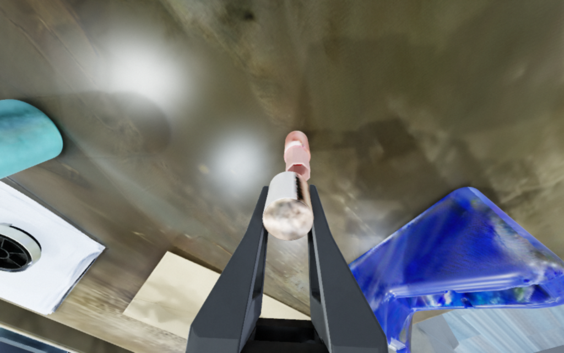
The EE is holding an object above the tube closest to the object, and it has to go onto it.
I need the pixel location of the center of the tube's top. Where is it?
(297, 173)

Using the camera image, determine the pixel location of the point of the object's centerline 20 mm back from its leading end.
(288, 204)

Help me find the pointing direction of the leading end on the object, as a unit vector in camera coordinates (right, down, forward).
[0.04, -0.39, 0.92]

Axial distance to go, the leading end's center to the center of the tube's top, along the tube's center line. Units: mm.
30 mm

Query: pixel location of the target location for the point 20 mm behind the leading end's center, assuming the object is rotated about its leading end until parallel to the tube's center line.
(288, 207)

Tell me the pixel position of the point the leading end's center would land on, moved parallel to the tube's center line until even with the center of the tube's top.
(289, 168)

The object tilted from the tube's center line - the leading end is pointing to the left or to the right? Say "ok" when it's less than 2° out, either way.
ok

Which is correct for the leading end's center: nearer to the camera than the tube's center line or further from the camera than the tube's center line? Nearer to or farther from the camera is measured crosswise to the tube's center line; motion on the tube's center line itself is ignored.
Nearer

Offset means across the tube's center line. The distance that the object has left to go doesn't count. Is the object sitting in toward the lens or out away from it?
in

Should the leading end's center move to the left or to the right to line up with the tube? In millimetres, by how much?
Right, 7 mm

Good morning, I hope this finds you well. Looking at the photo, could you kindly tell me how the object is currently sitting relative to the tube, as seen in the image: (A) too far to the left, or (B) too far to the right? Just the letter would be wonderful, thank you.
A

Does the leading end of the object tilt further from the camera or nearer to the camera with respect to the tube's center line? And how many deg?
Further, 6°

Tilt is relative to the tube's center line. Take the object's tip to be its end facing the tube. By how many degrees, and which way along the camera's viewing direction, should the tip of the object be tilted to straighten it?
6° toward the camera
